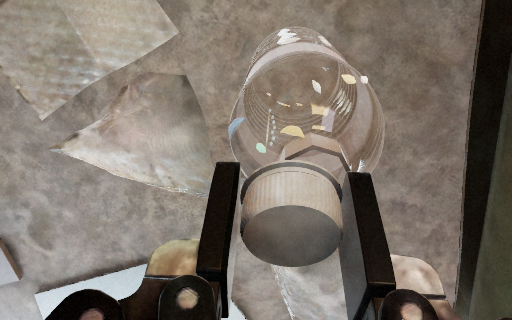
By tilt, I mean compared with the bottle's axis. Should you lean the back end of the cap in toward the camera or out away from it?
toward

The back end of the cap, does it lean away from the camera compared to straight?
Yes

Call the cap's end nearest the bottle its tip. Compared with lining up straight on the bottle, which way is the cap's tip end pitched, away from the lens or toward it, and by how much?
Toward the lens, 18°

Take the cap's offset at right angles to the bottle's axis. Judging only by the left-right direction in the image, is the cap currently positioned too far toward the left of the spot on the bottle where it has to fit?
Yes

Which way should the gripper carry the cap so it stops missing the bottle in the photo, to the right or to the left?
It should carry it to the right.

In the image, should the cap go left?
No

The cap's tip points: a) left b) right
b

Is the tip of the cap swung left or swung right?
It's swung right.

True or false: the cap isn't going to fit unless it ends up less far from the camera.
True
